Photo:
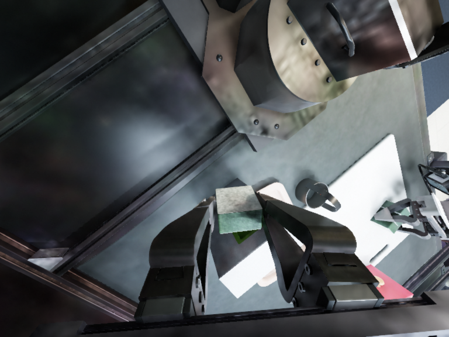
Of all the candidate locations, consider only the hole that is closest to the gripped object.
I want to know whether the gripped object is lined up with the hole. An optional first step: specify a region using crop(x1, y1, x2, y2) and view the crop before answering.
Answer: crop(180, 170, 330, 320)
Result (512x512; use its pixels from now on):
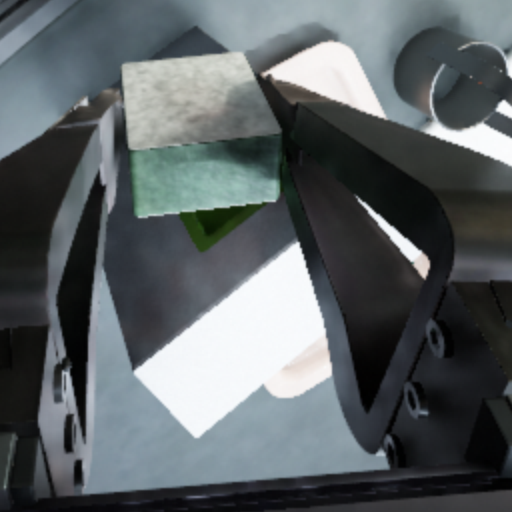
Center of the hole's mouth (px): (228, 167)
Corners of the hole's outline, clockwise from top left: (165, 169), (246, 109), (302, 163), (205, 238)
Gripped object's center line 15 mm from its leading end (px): (193, 113)
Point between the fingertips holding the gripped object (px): (189, 89)
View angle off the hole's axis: 50°
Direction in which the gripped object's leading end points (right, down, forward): [0.06, 0.91, 0.41]
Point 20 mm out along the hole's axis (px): (200, 125)
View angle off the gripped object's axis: 48°
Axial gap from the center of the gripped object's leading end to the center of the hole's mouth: 30 mm
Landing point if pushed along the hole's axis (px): (241, 226)
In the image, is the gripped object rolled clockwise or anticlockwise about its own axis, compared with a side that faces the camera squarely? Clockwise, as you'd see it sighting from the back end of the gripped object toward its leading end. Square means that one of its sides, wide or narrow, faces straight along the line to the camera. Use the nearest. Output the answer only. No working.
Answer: Anticlockwise
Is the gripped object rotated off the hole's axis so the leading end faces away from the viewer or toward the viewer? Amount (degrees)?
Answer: 9° away
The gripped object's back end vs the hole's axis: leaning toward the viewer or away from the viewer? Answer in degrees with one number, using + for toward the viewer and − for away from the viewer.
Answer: +9
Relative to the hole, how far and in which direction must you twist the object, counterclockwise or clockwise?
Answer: Twist it 14° counterclockwise.
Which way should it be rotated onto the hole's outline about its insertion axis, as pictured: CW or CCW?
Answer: CCW
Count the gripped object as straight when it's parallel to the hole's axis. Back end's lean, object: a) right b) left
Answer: a
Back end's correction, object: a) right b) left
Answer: b
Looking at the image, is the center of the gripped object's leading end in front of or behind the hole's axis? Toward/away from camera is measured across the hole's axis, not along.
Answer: In front
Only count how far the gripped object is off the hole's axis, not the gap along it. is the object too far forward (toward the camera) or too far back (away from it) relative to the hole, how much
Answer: too far forward, 24 mm
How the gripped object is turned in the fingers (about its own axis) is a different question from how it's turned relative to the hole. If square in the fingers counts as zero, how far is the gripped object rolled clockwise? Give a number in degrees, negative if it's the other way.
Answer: -3
